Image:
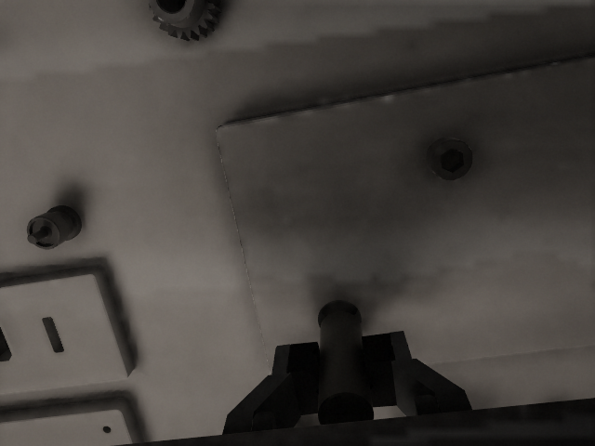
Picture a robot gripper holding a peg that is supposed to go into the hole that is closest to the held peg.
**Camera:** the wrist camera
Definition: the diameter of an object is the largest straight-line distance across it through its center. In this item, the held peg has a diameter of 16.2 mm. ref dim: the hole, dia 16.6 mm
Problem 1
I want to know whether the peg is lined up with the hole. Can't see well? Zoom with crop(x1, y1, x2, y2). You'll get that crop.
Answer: crop(240, 266, 420, 446)
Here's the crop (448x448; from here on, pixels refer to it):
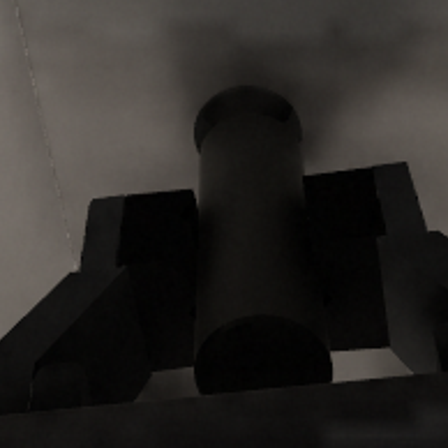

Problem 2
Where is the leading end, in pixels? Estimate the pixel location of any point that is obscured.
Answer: (250, 157)

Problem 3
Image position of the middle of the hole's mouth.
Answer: (247, 134)

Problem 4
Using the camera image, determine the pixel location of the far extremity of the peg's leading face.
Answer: (253, 202)

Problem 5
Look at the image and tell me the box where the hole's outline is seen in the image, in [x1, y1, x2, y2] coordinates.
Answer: [194, 86, 301, 180]

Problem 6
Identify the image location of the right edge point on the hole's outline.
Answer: (301, 132)

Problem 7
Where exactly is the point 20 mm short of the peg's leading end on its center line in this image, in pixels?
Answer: (255, 231)

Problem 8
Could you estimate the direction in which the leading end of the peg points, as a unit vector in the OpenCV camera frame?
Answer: [0.06, -0.30, 0.95]

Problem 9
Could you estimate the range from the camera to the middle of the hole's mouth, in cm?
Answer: 18.2 cm

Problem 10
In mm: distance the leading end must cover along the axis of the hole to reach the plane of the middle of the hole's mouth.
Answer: 0.9 mm

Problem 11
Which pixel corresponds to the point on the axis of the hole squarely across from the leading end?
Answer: (247, 137)

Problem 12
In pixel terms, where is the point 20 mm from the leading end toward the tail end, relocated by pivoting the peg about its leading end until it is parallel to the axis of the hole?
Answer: (254, 230)

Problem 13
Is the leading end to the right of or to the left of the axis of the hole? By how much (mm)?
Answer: 0.3 mm right

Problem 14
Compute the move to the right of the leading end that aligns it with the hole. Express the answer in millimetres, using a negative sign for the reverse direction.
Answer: -0.3

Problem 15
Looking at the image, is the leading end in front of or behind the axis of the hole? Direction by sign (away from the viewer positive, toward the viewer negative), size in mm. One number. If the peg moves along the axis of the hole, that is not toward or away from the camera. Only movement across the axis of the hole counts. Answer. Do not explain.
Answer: 3.6

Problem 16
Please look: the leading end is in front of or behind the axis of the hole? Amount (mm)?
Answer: 3.6 mm behind
